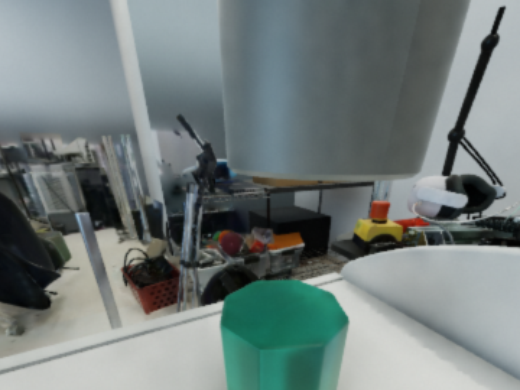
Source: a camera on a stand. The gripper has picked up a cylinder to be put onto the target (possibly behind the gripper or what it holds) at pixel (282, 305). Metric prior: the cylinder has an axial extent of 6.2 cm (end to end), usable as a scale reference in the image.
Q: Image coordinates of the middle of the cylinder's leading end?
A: (317, 171)
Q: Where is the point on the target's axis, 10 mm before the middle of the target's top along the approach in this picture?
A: (282, 277)
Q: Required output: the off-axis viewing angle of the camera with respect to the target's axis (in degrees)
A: 57 degrees
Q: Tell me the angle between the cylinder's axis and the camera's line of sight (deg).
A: 86 degrees
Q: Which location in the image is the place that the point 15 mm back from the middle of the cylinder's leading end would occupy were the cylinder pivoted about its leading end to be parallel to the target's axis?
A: (323, 94)
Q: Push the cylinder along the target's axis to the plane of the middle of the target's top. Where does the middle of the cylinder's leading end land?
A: (306, 308)
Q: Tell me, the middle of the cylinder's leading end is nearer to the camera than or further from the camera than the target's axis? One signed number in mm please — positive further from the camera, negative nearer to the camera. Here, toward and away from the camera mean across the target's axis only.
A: -0.9
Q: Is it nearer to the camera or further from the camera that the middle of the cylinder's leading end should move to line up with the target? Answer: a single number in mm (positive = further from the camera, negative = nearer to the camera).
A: 0.9
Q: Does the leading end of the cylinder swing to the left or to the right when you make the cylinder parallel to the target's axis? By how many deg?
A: right, 1 degree
